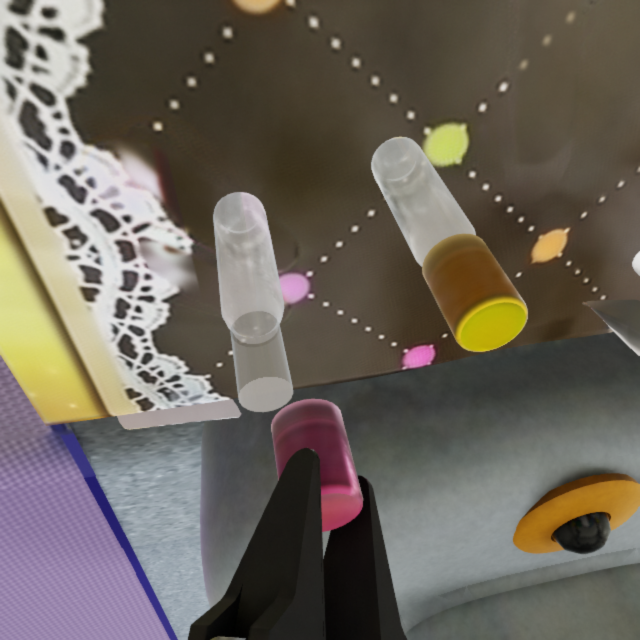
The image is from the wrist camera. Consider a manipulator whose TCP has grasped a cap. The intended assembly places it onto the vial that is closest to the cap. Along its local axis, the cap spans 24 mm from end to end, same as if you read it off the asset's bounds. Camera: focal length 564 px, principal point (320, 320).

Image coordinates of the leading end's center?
(306, 422)

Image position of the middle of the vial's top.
(266, 394)

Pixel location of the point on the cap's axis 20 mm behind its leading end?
(322, 498)

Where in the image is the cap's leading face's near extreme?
(303, 399)

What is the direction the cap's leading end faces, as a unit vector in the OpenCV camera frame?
[-0.18, -0.66, 0.73]

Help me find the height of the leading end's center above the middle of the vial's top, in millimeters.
3.2 mm

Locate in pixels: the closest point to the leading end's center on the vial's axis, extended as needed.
(267, 406)

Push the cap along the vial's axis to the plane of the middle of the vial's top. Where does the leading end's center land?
(304, 411)

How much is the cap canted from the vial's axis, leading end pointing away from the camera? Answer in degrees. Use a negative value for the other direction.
+2

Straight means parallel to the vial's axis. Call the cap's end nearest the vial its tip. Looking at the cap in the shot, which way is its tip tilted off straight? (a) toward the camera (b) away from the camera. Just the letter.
b

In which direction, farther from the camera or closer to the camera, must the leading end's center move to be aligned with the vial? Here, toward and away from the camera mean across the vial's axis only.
closer

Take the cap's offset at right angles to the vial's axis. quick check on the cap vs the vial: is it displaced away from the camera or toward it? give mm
away from the camera, 9.1 mm

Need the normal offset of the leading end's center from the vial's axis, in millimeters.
12.1 mm
